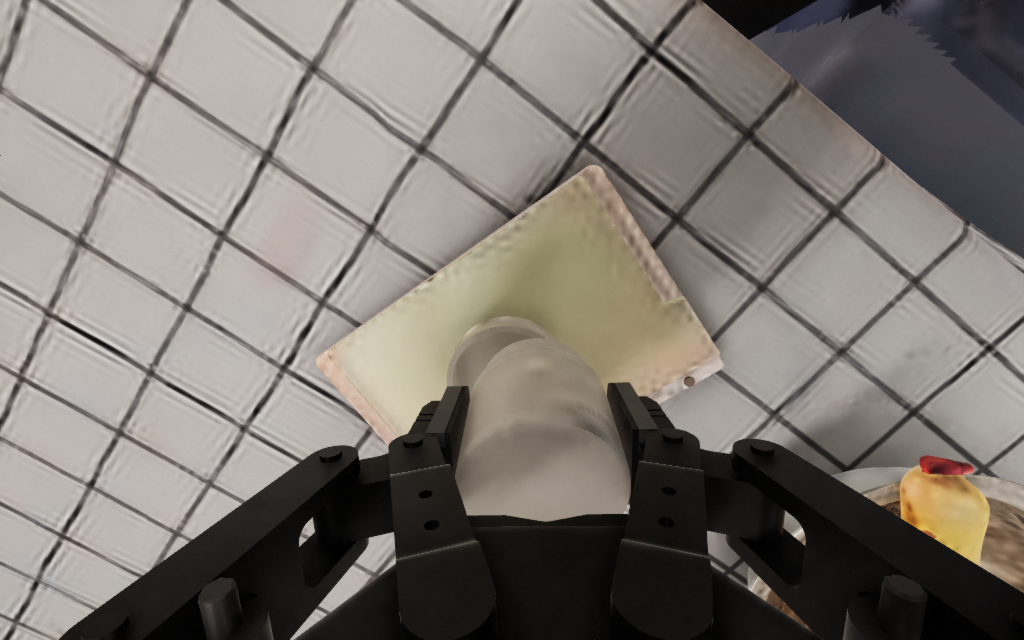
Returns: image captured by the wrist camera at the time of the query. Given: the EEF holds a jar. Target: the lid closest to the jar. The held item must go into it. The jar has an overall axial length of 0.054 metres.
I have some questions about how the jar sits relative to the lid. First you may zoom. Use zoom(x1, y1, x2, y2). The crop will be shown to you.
zoom(370, 260, 680, 570)
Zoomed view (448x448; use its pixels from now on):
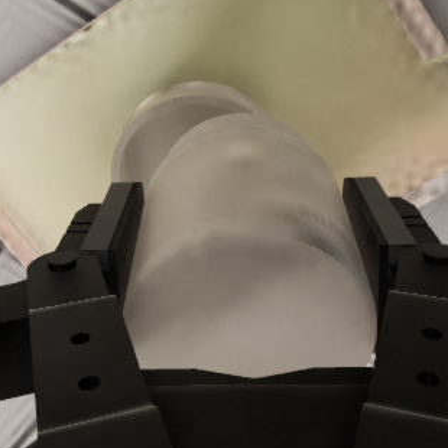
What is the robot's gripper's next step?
Tilt the jar's back end 5° towards the camera, pivoting on its leading end. Shift the jar 11.3 mm left and 0.6 mm away from the camera. Then push it straight in.
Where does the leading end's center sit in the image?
(241, 186)
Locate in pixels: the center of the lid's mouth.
(198, 178)
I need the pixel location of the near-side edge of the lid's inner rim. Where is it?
(198, 103)
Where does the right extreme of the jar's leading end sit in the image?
(322, 187)
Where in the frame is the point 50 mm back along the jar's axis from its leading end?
(248, 325)
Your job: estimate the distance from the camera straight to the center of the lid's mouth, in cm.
17.9 cm
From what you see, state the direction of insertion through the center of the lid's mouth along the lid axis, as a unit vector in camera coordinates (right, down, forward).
[0.02, -0.31, 0.95]
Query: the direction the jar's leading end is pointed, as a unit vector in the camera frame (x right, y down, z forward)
[0.02, -0.38, 0.92]
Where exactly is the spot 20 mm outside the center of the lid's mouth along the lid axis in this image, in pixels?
(195, 215)
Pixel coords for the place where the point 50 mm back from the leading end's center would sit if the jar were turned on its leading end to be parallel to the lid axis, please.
(248, 307)
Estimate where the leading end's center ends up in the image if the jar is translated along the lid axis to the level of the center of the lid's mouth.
(241, 177)
